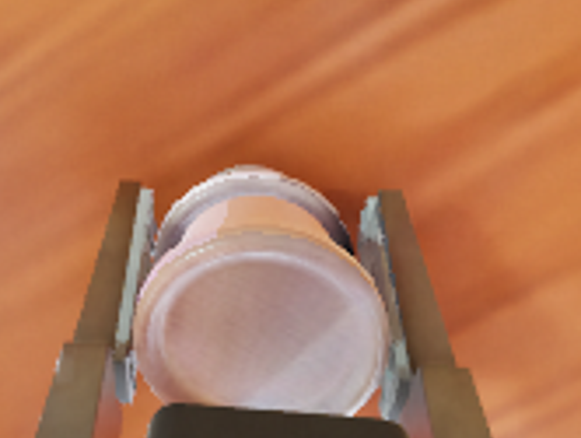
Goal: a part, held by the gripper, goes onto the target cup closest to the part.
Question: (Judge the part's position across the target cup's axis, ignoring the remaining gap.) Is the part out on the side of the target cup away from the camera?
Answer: No

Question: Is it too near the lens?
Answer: Yes

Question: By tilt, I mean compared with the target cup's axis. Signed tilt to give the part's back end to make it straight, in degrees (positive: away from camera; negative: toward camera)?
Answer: -5.6°
